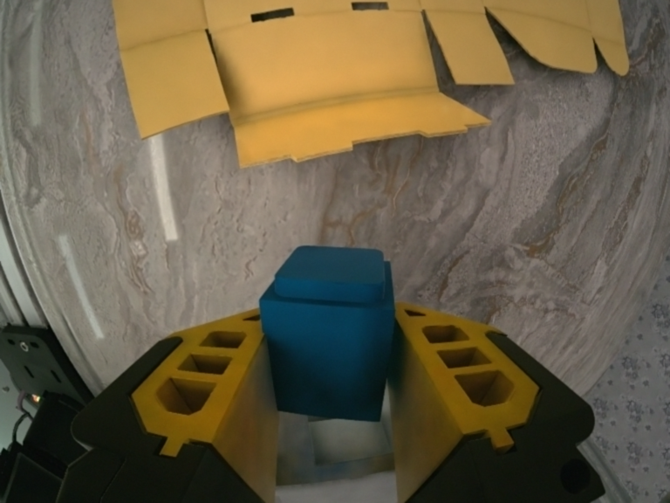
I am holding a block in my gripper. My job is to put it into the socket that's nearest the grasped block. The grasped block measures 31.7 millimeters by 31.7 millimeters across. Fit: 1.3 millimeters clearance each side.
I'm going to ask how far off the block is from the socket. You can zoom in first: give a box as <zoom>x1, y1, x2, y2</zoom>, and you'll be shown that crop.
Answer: <zoom>160, 133, 530, 503</zoom>
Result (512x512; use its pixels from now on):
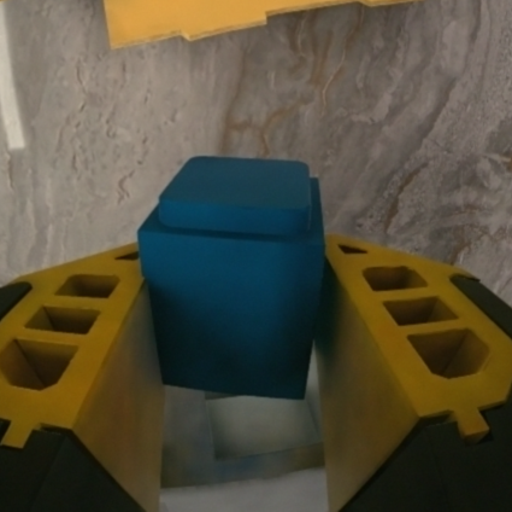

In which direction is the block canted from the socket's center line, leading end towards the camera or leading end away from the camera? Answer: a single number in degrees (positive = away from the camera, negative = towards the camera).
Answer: -8

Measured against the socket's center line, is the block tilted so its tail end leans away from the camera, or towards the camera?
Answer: Away

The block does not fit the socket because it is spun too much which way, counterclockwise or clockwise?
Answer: clockwise

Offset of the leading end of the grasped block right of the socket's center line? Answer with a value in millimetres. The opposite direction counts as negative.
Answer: -8

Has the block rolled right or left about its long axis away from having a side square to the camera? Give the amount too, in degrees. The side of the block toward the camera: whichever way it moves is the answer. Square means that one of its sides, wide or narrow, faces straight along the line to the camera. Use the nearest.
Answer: 7° left

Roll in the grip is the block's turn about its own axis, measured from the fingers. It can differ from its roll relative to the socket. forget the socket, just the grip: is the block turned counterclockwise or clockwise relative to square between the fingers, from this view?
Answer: clockwise
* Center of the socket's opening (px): [267, 396]
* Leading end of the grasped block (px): [239, 346]
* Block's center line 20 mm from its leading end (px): [239, 278]
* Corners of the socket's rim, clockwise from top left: [199, 357], [310, 342], [345, 436], [213, 459]
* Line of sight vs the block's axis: 47°
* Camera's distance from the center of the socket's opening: 12.2 cm
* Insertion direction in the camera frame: [-0.01, 0.89, 0.45]
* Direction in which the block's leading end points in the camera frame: [-0.01, 0.95, 0.32]

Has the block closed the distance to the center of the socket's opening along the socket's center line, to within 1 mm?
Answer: No
